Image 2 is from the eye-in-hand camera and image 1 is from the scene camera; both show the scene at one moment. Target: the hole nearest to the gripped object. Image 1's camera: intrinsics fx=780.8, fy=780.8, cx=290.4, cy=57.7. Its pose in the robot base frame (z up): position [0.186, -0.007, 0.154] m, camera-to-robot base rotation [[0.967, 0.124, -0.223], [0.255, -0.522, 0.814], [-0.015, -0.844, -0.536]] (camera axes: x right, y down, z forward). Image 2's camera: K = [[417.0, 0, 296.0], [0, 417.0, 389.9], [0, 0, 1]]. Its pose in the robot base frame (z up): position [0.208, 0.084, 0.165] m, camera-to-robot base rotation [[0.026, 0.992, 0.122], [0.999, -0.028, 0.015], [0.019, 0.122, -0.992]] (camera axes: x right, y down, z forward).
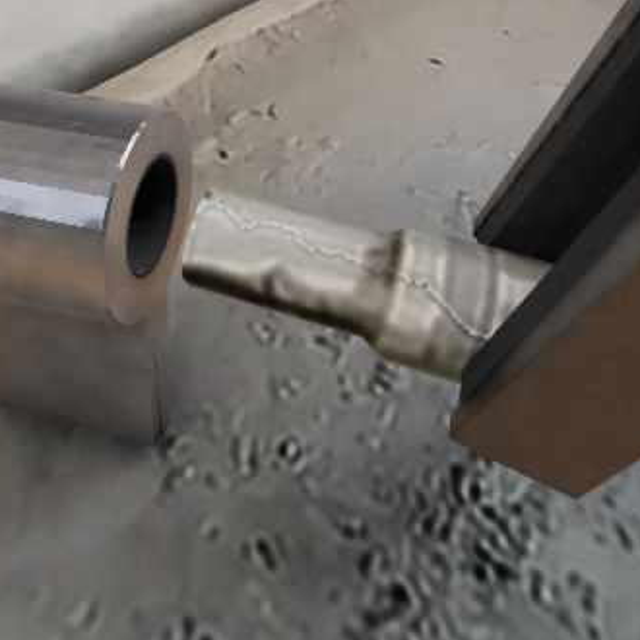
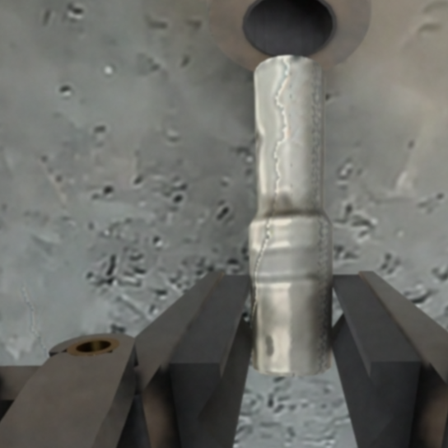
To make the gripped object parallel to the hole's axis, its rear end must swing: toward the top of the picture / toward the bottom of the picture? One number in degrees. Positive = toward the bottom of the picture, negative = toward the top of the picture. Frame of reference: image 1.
-5
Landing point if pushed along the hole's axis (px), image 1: (154, 225)

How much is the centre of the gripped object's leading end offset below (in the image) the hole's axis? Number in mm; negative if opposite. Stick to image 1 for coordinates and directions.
+1.8
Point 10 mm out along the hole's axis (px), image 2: (290, 72)
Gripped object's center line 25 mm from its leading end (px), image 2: (290, 182)
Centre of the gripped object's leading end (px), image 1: (199, 233)
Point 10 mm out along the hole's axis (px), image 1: (206, 224)
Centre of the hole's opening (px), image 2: (289, 28)
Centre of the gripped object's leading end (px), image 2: (289, 73)

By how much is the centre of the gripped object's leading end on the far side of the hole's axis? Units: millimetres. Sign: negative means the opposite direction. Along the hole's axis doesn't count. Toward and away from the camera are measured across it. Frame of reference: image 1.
+1.5

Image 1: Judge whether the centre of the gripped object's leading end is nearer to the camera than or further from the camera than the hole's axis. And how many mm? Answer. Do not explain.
1.5 mm further
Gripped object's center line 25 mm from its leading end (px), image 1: (334, 272)
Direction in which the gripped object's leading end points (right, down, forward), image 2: [-0.01, -0.97, -0.24]
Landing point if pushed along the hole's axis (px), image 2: (288, 35)
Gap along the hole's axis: 8.7 mm

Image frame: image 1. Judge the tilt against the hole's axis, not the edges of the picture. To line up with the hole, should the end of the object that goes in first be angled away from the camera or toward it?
away
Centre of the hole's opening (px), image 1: (153, 214)
